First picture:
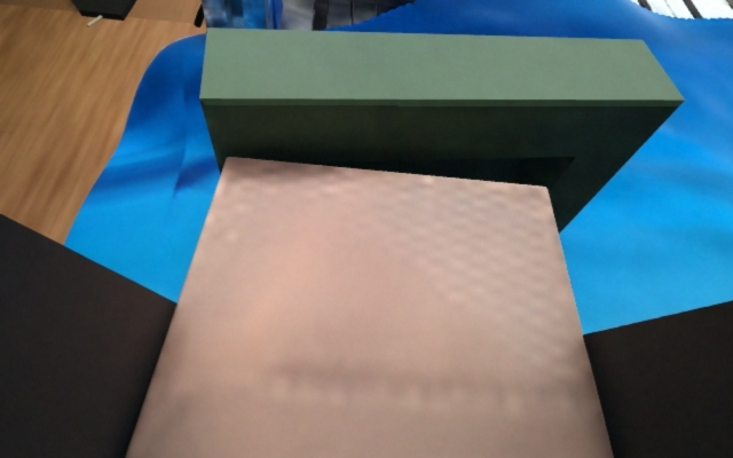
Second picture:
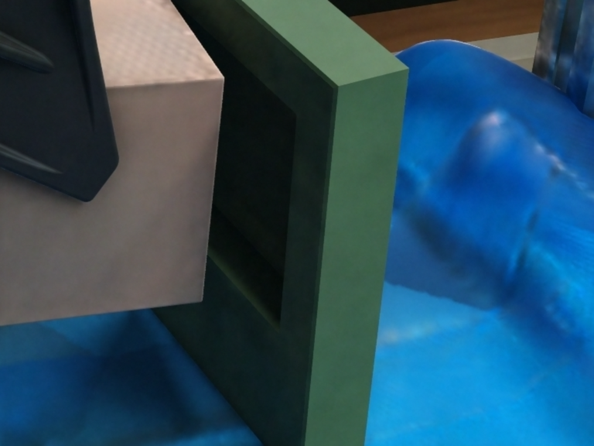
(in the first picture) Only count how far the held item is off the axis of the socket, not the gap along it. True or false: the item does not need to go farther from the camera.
False
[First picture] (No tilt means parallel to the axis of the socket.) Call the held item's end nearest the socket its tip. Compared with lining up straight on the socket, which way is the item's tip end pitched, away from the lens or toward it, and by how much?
Away from the lens, 6°
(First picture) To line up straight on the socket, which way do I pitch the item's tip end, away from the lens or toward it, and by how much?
Toward the lens, 6°
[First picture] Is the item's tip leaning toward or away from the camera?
It's leaning away from the camera.
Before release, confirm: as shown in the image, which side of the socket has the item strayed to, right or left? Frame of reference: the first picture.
Left
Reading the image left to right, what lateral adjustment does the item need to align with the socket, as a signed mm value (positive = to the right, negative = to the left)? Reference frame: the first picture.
+9.8 mm
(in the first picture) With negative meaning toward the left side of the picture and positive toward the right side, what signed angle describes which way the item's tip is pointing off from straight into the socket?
+9°
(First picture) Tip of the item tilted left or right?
Right
